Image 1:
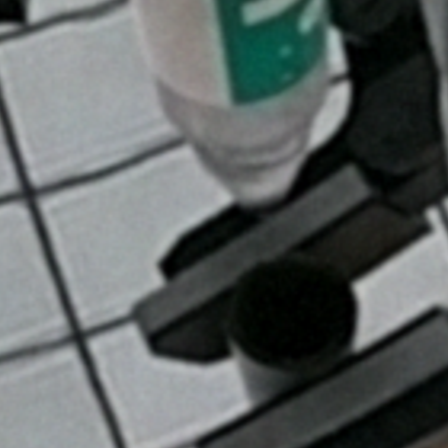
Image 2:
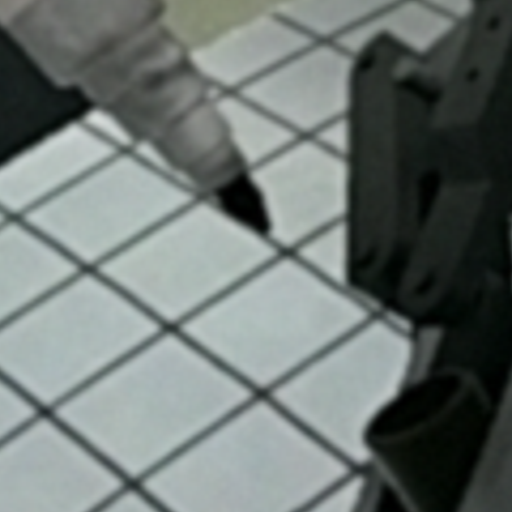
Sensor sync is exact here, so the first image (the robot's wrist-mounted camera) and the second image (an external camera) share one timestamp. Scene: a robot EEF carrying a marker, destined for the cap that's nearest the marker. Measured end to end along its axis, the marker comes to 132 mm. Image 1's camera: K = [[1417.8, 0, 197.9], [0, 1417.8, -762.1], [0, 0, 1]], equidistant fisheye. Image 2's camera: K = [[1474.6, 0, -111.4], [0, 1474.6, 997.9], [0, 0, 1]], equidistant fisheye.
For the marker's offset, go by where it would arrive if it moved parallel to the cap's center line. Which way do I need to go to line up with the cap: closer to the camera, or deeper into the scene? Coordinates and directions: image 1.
Closer to the camera.
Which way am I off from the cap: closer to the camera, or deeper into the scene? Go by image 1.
Deeper into the scene.
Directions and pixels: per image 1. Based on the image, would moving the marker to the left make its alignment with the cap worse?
Yes
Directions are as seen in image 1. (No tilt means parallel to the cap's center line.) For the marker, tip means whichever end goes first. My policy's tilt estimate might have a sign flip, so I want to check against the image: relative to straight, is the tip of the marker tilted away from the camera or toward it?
The tip is tilted toward the camera.
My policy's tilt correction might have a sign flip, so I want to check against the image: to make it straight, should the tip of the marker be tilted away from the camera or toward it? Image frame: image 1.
The tip should be tilted away from the camera.
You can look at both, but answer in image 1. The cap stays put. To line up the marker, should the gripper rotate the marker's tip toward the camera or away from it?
Rotate the tip 2° away from the camera.
